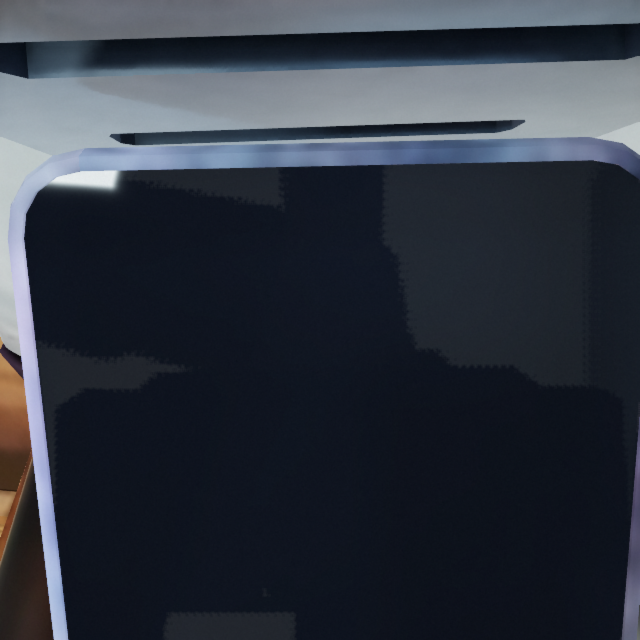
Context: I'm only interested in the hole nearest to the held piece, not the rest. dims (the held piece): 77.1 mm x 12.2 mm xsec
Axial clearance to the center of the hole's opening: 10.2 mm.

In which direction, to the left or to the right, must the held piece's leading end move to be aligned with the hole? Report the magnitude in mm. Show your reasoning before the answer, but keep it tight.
Leading end at (334, 144), hole at (333, 52)
Gap along the axis ≈ 10.2 mm
Pushed straight in, it lands at (331, 54)
Its miss has a component of 2.3 px to the left
Scale that way ≈ 8.62 px/mm
Offset = 2.3 / 8.62 = 0.3 mm
=> Right, 0.3 mm
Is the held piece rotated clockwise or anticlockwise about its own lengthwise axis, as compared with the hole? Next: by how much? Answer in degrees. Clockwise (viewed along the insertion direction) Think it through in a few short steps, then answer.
Across its leading end, its midline runs from (54, 150) to (619, 137)
Matched to the hole, that would run from (48, 149) to (613, 138)
So it's rolled about 3° anticlockwise
=> Anticlockwise, 3°
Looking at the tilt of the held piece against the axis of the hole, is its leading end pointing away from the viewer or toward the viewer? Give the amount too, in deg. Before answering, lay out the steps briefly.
If it were straight, the held piece would be seen about 82° from end-on
It's seen about 87° from end-on
Its back end leans 87 - 82 = 5° away from the viewer, so its leading end points toward the viewer
=> Toward, 5°
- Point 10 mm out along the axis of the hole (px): (336, 141)
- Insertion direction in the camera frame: [-0.04, -0.99, -0.11]
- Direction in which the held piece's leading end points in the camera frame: [-0.02, -0.98, -0.20]
